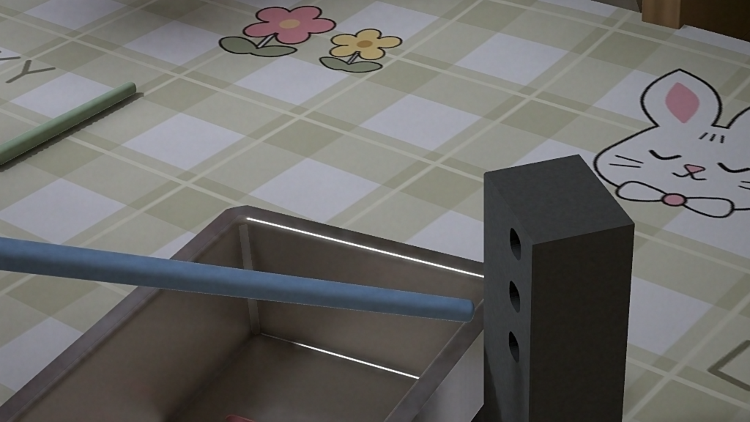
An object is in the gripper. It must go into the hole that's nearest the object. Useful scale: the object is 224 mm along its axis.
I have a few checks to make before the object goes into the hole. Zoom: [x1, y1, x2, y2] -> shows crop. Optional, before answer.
[380, 200, 560, 380]
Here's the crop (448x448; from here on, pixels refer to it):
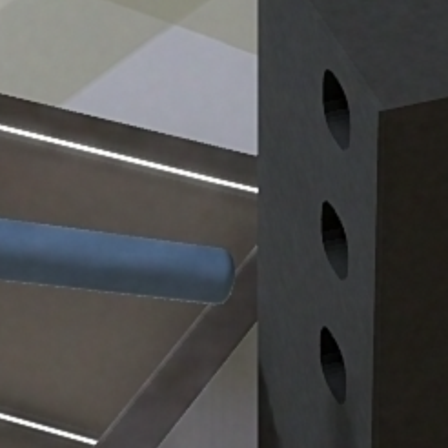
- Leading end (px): (231, 278)
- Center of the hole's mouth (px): (334, 240)
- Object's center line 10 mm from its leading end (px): (129, 265)
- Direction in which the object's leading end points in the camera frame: [0.98, 0.13, 0.18]
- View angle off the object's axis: 76°
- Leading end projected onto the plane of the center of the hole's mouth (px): (331, 256)
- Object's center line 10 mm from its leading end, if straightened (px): (131, 299)
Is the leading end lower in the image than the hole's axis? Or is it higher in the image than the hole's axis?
Lower
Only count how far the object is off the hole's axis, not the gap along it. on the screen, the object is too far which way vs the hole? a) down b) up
a
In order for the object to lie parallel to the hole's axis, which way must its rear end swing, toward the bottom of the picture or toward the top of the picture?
Down
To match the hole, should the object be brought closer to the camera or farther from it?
Closer
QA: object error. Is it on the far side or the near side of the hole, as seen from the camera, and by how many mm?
Far side, 2.0 mm
